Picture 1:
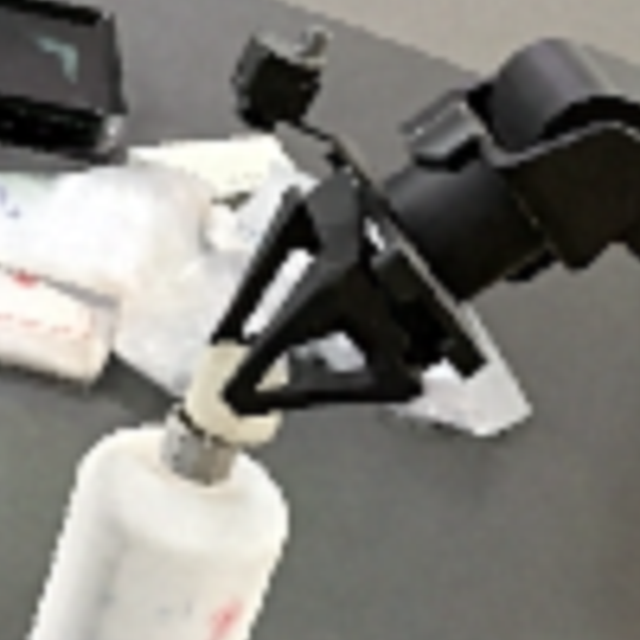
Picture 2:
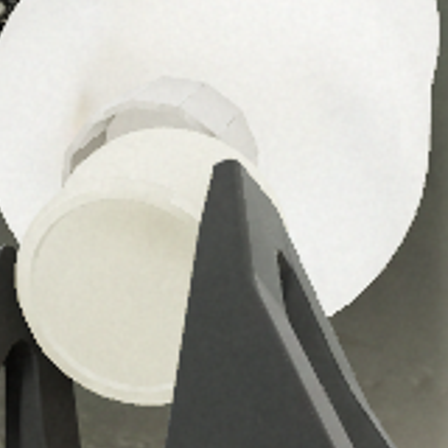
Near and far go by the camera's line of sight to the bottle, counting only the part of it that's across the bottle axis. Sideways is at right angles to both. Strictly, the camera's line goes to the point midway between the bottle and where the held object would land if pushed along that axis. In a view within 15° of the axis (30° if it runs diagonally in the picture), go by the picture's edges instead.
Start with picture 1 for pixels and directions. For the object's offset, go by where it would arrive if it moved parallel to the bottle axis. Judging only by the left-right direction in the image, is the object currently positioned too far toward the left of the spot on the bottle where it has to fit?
No
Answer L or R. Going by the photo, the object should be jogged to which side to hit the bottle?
L
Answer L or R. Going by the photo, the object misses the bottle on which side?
R
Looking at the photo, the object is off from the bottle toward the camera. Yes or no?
No
